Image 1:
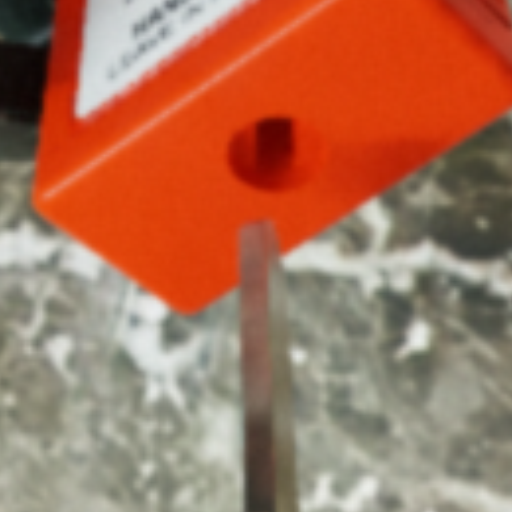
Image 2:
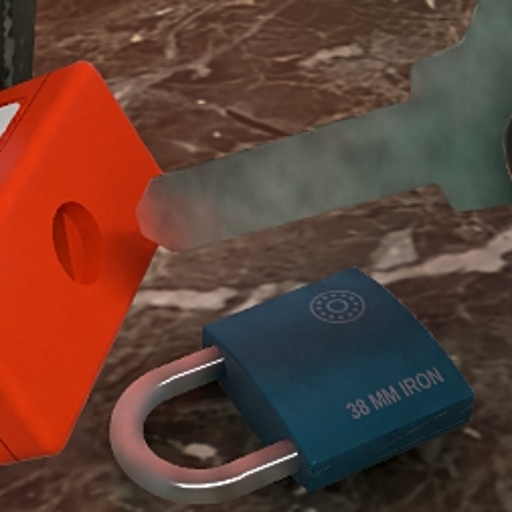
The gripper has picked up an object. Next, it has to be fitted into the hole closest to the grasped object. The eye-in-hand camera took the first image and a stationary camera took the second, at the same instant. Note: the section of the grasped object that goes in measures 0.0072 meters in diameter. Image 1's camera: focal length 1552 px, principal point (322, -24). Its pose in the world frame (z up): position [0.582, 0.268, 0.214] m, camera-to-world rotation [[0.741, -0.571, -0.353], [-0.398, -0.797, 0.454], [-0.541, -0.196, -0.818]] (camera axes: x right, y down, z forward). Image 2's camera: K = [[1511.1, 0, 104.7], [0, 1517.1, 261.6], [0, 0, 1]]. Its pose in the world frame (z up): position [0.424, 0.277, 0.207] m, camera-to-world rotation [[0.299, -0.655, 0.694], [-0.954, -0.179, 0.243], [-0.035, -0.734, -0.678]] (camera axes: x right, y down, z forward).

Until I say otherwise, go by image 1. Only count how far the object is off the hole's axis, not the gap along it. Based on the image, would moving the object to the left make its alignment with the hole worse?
Yes

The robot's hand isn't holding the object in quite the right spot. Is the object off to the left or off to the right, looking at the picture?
It's off to the left.

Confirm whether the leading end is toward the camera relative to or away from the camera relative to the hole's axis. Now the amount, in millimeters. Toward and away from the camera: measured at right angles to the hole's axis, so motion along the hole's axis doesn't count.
Toward, 0.1 mm

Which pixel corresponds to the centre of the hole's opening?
(277, 154)

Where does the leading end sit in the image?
(261, 231)

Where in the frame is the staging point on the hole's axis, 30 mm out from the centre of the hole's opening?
(297, 460)

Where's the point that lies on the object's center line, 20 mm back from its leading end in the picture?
(269, 445)

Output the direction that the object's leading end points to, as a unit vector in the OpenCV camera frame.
[-0.06, -0.59, 0.81]

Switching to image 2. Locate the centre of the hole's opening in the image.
(78, 243)

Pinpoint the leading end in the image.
(142, 221)

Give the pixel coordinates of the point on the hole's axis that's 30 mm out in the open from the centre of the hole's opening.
(355, 163)

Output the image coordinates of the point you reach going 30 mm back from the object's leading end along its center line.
(440, 134)

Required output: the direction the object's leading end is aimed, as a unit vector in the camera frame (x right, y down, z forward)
[-0.80, 0.22, 0.56]

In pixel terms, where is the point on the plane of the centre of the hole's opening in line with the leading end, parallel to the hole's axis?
(69, 242)

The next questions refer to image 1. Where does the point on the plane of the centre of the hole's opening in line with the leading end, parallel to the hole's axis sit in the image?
(258, 155)
